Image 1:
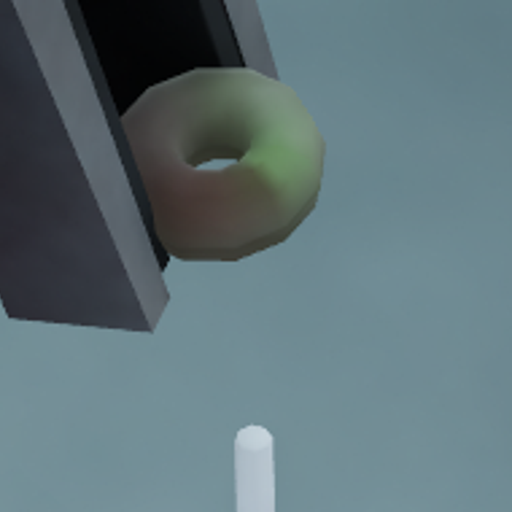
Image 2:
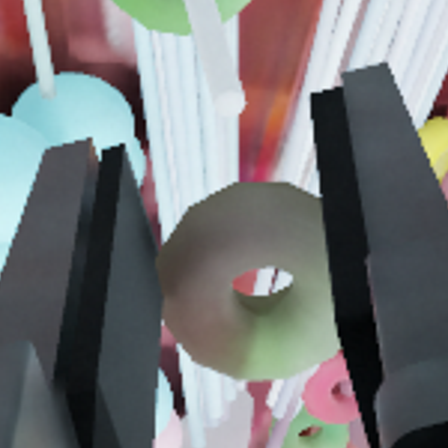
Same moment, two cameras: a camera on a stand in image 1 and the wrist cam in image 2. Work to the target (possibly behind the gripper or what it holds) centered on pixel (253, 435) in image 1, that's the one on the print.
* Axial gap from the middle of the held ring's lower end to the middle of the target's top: 28.5 mm
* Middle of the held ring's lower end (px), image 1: (221, 196)
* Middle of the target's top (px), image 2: (230, 104)
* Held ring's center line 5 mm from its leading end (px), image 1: (214, 154)
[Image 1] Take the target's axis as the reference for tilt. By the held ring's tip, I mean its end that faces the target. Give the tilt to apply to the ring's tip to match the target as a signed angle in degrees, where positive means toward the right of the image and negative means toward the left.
-5.0°
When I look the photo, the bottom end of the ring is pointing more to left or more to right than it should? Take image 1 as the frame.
right
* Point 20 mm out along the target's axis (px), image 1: (250, 264)
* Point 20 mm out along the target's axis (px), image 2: (266, 215)
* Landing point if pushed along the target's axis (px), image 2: (209, 94)
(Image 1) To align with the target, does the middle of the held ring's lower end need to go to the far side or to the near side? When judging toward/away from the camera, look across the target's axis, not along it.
Far side
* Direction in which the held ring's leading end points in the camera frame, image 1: [0.10, 0.63, 0.77]
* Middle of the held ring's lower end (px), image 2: (259, 257)
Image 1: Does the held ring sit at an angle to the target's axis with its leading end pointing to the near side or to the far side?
Far side
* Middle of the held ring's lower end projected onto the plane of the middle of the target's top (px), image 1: (225, 443)
